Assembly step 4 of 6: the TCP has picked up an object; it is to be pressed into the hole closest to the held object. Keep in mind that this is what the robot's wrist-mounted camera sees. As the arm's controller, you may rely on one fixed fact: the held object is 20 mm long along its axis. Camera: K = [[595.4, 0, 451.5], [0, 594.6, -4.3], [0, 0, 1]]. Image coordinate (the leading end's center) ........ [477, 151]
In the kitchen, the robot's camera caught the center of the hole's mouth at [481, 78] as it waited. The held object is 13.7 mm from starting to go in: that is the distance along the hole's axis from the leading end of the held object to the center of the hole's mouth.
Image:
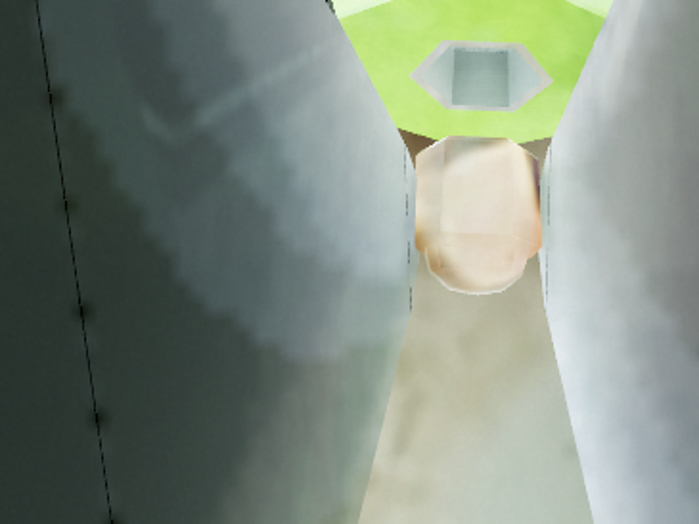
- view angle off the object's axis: 72.4 degrees
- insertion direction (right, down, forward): [0.05, -0.76, 0.65]
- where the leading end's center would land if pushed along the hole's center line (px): [479, 78]
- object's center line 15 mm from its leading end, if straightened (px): [474, 248]
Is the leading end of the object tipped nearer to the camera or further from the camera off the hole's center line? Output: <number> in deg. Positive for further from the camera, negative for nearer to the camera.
-8.1
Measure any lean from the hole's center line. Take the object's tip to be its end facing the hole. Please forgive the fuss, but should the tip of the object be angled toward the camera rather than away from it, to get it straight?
No
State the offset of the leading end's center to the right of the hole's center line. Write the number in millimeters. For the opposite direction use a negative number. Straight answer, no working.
0
